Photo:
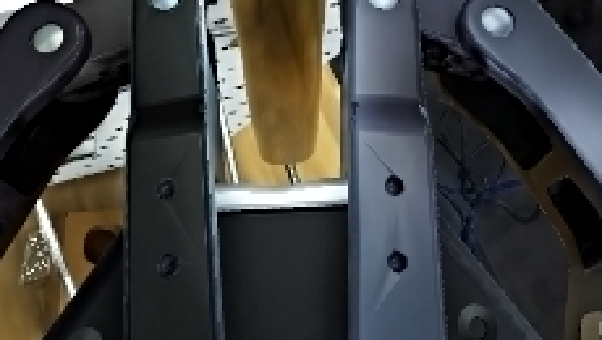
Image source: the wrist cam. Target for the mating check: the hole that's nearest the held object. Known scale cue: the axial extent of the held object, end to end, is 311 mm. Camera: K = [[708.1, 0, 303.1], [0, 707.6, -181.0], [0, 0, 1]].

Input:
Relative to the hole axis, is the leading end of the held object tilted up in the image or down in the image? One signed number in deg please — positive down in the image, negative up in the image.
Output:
13
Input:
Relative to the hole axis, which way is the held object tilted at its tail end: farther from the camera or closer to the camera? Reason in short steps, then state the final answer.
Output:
Leading end at (286, 140)
50 mm back along its center line: (284, 107)
If it were straight, that would be at (337, 110)
The difference has a component of 39.1 px closer to the camera
At about 2.09 px/mm, that's 39.1 / 2.09 = 18.7 mm
Its tail end leans asin(18.7 / 50) = 22° that way, so its leading end points farther from the camera
Answer: closer
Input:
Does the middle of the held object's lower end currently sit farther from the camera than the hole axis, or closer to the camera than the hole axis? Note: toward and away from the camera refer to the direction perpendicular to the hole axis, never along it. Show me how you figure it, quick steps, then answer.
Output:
Leading end at (286, 140), hole at (106, 243)
Gap along the axis ≈ 317.2 mm
Pushed straight in, it lands at (113, 244)
Its miss has a component of 6.0 px farther from the camera
Scale that way ≈ 1.4 px/mm
Offset = 6.0 / 1.4 = 4.3 mm
Answer: farther
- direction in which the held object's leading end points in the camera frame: [0.00, 0.63, 0.78]
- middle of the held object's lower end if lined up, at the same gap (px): (276, 138)
